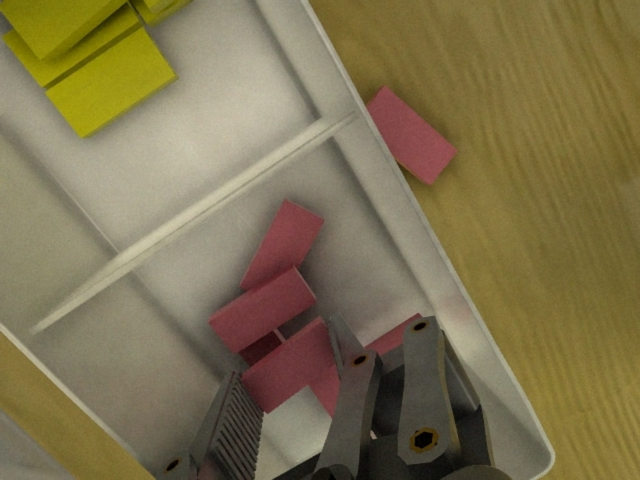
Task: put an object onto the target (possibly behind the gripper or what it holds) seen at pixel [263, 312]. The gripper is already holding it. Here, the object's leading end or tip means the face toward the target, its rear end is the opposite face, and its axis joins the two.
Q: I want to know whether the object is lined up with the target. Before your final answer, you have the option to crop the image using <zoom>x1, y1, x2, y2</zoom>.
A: <zoom>180, 220, 440, 480</zoom>
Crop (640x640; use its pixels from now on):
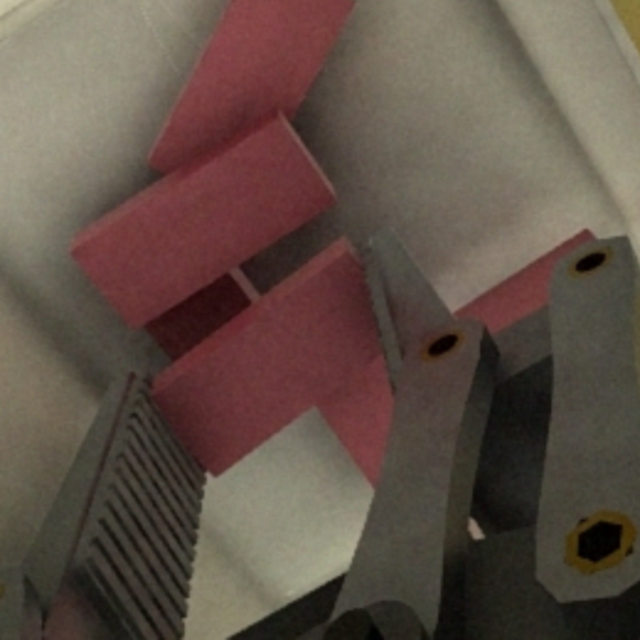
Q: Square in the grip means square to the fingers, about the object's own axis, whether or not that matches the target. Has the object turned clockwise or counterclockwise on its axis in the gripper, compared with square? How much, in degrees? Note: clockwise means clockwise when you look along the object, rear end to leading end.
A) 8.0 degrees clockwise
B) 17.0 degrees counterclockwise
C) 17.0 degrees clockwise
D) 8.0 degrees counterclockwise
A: D
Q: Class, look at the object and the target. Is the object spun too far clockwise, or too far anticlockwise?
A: anticlockwise
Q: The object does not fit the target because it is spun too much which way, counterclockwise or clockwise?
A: counterclockwise
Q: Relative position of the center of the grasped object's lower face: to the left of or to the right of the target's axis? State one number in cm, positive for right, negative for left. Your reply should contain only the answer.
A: 1.2
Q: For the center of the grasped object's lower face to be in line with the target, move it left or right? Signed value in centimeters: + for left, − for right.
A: 1.2
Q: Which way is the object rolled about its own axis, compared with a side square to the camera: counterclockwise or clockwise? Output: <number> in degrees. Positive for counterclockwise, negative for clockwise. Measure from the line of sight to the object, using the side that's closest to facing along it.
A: 34.8
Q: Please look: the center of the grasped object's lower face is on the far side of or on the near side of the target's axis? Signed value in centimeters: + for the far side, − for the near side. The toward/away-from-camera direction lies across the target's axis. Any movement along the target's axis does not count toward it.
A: 2.4
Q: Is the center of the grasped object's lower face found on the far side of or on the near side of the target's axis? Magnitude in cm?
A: 2.4 cm to the far side
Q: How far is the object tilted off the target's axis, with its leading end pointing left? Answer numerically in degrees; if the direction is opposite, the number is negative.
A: -1.9
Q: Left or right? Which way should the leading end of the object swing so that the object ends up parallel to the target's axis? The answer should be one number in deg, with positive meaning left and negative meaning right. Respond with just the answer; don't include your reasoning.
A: 1.9
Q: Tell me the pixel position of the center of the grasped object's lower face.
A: x=279, y=346
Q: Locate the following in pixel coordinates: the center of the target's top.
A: x=204, y=227
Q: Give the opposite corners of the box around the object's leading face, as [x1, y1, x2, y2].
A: [148, 234, 407, 455]
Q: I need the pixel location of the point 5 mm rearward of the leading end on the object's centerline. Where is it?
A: x=279, y=360
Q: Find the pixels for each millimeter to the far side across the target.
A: 5.0
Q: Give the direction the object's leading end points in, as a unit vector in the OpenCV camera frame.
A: [-0.09, -0.19, 0.98]
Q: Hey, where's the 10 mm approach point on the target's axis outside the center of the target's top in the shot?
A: x=204, y=252
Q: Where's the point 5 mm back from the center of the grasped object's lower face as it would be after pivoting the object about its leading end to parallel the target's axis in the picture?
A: x=280, y=362
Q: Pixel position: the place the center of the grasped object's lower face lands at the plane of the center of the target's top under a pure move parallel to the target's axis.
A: x=277, y=335
